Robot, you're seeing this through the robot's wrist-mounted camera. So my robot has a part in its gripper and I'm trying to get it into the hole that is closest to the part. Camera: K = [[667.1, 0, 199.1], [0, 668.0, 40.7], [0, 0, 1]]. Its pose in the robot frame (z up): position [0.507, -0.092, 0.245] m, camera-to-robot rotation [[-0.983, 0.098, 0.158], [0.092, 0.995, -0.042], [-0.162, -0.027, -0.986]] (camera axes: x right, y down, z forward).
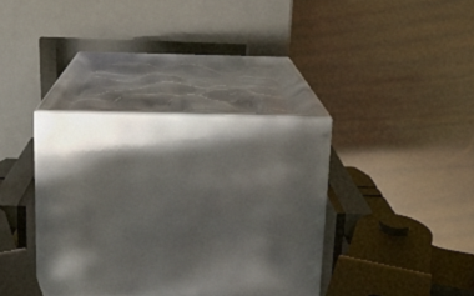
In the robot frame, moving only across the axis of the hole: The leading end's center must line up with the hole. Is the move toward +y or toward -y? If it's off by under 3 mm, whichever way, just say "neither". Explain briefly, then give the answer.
Move to the right ≈ -10.9 mm, along [-0.93, 0.30, -0.19]
Move further from the camera ≈ 1.5 mm, along [0.34, 0.90, -0.25]
y: -10.9 × 0.3 + 1.5 × 0.9 = -1.9 mm
So: neither
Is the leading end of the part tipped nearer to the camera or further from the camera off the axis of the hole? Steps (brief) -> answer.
If it were straight, the part would be seen about 25° from end-on
It's seen about 20° from end-on
Its tail end leans 25 - 20 = 5° nearer to the camera, so its leading end points further from the camera
So: further
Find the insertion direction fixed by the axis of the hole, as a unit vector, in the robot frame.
[0.09, -0.30, -0.95]
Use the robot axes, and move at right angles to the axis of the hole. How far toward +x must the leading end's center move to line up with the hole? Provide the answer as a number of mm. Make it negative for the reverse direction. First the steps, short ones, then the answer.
Move to the right ≈ -10.9 mm, along [-0.93, 0.30, -0.19]
Move further from the camera ≈ 1.5 mm, along [0.34, 0.90, -0.25]
x: -10.9 × -0.93 + 1.5 × 0.34 = 10.6 mm
So: 10.6
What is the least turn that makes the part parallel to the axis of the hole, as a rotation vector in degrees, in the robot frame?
[-4, 4, -2]
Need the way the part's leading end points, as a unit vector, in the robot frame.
[0.16, -0.23, -0.96]
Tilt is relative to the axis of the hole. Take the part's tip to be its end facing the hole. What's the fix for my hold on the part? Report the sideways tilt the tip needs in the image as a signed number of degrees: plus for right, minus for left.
2°
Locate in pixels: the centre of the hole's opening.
(143, 134)
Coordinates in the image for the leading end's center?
(181, 150)
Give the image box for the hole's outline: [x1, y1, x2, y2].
[38, 36, 249, 225]
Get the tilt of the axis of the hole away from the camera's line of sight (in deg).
24°
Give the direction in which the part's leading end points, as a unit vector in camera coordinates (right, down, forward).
[-0.02, -0.19, 0.98]
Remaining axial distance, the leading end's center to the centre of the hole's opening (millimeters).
8.2 mm
